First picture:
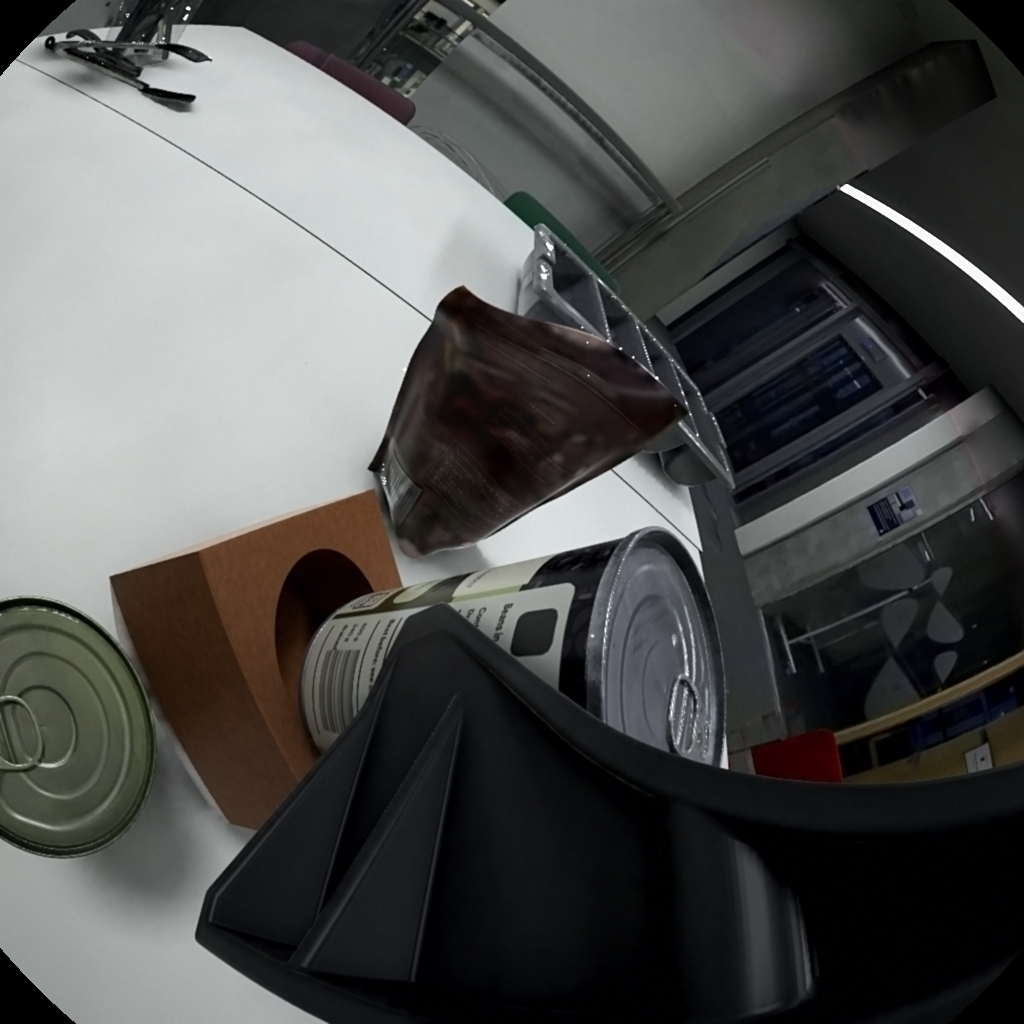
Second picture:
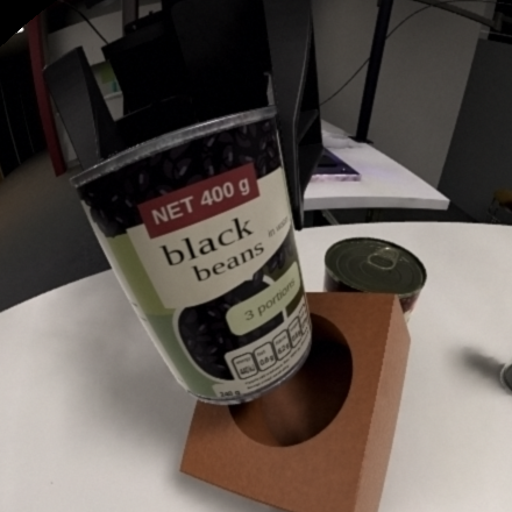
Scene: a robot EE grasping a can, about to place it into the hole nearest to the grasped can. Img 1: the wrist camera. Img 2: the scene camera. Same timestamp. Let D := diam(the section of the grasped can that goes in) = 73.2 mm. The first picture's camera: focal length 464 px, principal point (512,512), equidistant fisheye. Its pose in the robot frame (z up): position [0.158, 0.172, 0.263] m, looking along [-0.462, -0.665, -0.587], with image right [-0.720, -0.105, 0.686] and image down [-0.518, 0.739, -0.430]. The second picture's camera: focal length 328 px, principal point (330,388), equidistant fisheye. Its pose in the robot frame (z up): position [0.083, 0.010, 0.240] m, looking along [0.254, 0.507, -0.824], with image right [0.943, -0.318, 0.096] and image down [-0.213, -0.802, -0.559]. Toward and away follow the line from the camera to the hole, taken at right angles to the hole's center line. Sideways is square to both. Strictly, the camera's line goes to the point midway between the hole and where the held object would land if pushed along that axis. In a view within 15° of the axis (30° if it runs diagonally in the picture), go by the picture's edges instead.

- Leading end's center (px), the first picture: (387,692)
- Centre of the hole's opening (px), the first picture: (341,645)
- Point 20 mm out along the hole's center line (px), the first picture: (386,640)
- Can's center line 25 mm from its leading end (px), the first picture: (432,696)
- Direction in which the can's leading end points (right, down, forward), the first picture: [-0.77, 0.24, 0.59]
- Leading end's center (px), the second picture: (242,347)
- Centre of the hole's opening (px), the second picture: (283,375)
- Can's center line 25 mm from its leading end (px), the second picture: (227,309)
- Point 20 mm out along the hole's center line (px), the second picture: (263,362)
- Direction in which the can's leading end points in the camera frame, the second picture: [0.10, 0.62, 0.78]
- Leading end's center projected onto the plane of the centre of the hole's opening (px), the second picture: (259,359)
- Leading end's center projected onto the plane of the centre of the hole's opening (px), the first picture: (348,694)
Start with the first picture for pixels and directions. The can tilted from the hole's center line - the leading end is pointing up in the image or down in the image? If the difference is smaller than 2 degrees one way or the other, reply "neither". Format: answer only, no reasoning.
Up
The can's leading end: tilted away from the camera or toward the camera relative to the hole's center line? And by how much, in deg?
Away, 25 degrees
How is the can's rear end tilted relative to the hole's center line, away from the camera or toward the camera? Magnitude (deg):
Toward, 25 degrees
